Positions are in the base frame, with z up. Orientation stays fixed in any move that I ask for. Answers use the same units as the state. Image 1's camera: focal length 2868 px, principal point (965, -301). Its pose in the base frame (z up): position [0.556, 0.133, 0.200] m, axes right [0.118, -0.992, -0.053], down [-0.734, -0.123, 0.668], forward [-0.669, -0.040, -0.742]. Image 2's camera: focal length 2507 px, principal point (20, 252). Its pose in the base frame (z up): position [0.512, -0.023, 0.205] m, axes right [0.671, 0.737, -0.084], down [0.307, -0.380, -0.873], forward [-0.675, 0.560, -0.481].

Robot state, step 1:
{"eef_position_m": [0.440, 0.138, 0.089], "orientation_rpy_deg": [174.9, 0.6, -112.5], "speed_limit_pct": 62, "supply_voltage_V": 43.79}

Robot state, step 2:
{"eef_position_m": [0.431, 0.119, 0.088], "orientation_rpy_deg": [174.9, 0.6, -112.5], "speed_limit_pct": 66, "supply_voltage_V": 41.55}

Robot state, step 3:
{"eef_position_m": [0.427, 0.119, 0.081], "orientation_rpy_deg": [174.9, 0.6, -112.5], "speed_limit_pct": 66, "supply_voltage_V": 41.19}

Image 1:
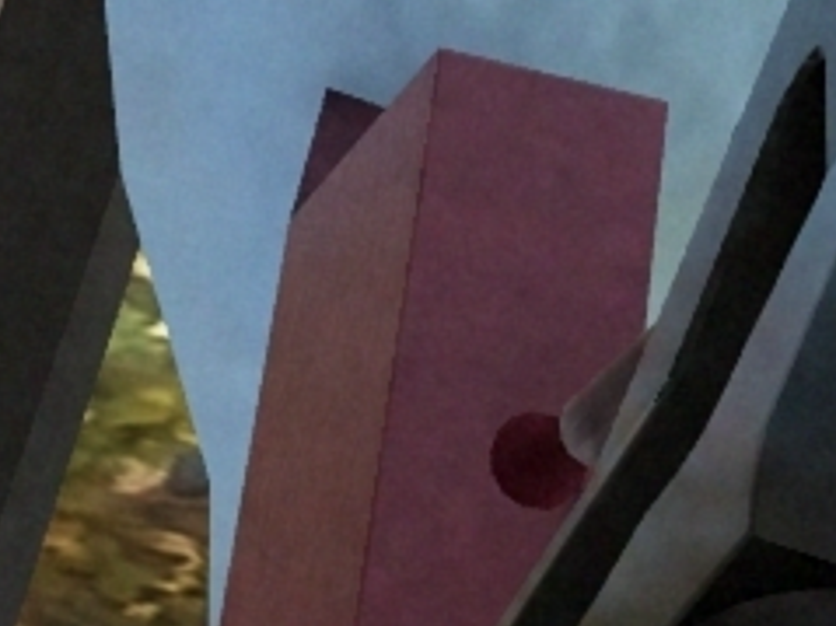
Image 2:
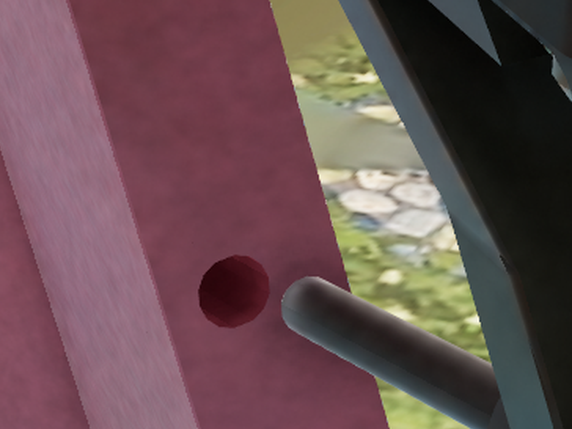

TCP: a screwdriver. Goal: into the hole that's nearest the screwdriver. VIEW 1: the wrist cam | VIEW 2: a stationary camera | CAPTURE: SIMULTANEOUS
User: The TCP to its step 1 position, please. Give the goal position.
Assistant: [0.440, 0.138, 0.089]
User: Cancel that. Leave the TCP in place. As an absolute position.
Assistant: [0.427, 0.119, 0.081]
